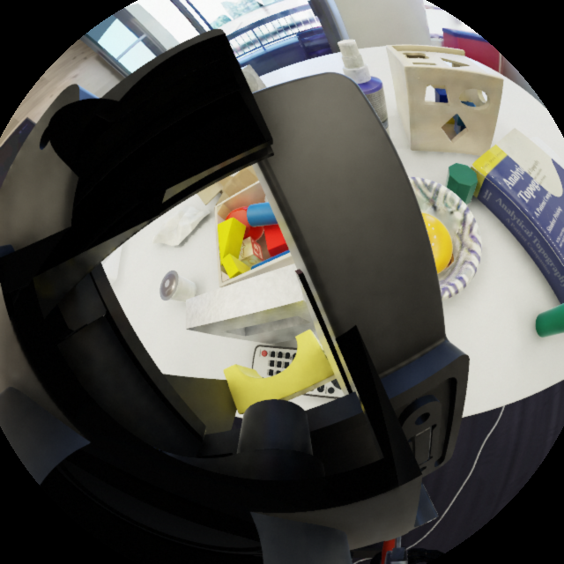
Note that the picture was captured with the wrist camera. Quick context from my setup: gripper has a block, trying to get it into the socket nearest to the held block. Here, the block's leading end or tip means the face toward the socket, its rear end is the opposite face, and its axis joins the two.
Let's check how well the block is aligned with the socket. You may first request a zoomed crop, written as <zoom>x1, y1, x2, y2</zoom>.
<zoom>180, 240, 390, 450</zoom>
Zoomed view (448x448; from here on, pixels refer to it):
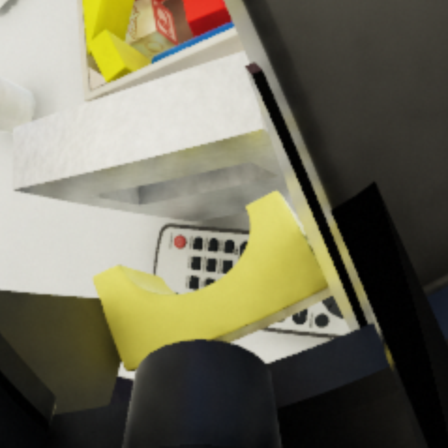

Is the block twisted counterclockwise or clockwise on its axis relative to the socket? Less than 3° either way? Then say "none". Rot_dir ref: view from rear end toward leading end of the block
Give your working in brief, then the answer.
Across its leading end, its midline runs from [116, 281] to [286, 200]
Matched to the socket, that would run from [123, 283] to [282, 197]
So it's rolled about 8° clockwise
=> Clockwise

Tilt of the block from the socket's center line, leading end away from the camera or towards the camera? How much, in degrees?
Away, 14°

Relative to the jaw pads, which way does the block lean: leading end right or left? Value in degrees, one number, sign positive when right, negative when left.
-4

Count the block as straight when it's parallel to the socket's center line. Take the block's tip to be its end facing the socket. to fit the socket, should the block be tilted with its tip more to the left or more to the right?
right

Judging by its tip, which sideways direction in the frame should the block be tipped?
Right

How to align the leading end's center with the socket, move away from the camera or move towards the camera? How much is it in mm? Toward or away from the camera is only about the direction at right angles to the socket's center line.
Can't tell exactly from this view: probably between 18.0 mm away and 32.0 mm away. A closer look or another angle would help.

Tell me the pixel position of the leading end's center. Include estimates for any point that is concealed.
[197, 244]

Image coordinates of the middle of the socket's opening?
[185, 187]

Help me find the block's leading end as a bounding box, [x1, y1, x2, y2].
[90, 186, 294, 286]

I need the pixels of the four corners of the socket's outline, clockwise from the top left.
[90, 195], [248, 161], [279, 176], [139, 205]

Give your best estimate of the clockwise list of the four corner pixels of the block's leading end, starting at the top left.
[90, 275], [276, 186], [294, 212], [138, 286]

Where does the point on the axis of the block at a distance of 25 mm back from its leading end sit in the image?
[229, 321]

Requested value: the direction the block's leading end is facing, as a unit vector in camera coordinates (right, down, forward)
[-0.36, -0.75, 0.56]

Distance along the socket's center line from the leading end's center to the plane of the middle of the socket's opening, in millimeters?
23.1 mm

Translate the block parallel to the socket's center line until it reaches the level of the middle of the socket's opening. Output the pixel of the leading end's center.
[189, 170]
